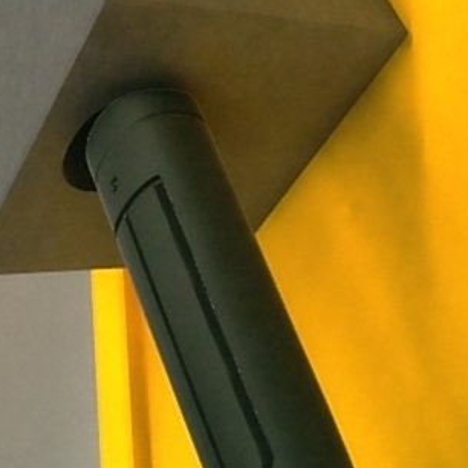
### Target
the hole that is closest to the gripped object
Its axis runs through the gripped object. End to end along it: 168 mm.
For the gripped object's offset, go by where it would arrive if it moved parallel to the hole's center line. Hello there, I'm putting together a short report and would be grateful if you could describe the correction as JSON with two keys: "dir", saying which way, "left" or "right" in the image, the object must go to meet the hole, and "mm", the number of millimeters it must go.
{"dir": "left", "mm": 2.8}

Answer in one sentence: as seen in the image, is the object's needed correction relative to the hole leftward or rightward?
Its needed correction is leftward.

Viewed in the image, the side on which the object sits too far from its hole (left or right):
Right

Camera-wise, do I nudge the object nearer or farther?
farther

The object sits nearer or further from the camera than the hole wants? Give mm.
Nearer, 5.1 mm.

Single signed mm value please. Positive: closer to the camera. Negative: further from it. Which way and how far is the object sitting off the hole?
5.1
